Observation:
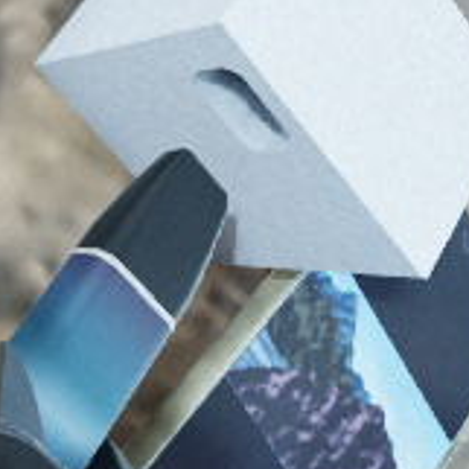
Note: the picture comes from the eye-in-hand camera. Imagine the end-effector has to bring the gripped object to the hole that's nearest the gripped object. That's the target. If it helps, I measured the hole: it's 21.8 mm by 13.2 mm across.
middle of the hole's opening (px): [242, 111]

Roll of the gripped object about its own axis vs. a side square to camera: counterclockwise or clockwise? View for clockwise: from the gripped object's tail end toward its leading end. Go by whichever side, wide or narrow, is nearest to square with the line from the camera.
clockwise

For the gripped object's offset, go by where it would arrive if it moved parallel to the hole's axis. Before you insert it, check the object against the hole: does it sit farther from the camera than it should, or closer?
Farther
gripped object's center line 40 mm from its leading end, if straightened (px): [81, 352]
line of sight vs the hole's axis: 58.5°

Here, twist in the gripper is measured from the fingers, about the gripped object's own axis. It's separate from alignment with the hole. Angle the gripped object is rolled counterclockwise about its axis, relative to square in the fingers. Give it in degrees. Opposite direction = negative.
-0.8

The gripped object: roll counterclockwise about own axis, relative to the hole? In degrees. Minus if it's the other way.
0.6
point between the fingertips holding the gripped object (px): [25, 407]
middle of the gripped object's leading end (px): [201, 173]
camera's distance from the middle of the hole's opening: 19.0 cm
